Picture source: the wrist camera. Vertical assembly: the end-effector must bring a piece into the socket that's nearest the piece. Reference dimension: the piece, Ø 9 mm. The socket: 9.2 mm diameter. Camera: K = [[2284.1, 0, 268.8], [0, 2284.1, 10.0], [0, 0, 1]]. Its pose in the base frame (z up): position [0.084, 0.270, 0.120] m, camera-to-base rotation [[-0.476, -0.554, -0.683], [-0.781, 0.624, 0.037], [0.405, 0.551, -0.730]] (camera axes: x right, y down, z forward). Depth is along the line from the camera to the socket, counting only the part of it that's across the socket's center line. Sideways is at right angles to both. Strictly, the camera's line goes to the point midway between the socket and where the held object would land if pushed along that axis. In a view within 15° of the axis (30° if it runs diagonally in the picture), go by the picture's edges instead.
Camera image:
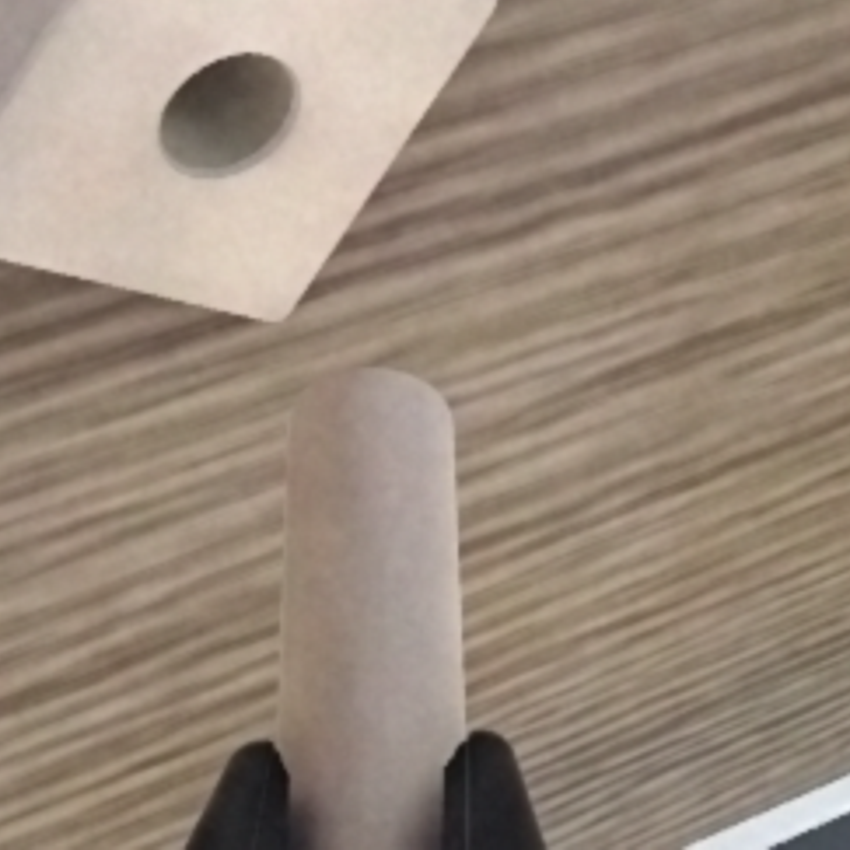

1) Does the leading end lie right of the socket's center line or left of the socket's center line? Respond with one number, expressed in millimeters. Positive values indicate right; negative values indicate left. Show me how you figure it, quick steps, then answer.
Leading end at [369, 419], socket at [232, 119]
Gap along the axis ≈ 26.3 mm
Pushed straight in, it lands at [187, 134]
Its miss has a component of 45.8 px left
Scale that way ≈ 15.84 px/mm
Offset = 45.8 / 15.84 = 2.9 mm
Answer: -2.9

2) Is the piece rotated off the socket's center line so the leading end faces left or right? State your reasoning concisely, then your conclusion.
Leading end at [369, 419]
20 mm back along its center line: [371, 740]
If it were straight, that would be at [551, 701]
The difference has a component of 170.9 px left
At about 20.92 px/mm, that's 170.9 / 20.92 = 8.2 mm
Its back end leans asin(8.2 / 20) = 24° that way, so its leading end points right
Answer: Right

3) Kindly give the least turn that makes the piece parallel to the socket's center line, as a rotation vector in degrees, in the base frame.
[23, -12, 0]

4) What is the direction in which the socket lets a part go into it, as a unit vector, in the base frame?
[0.00, 0.00, -1.00]

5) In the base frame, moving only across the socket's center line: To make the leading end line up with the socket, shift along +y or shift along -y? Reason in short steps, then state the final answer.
Move right ≈ 2.9 mm, along [-0.13, -0.99, 0.00]
Move farther from the camera ≈ 1.1 mm, along [-0.99, 0.13, 0.00]
y: 2.9 × -0.99 + 1.1 × 0.13 = -2.7 mm
Answer: -y

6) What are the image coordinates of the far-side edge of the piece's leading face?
[397, 469]

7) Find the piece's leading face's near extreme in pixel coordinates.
[340, 366]

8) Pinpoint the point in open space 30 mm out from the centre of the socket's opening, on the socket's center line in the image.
[451, 446]

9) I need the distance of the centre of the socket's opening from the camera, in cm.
14.5 cm

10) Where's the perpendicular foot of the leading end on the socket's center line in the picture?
[420, 400]
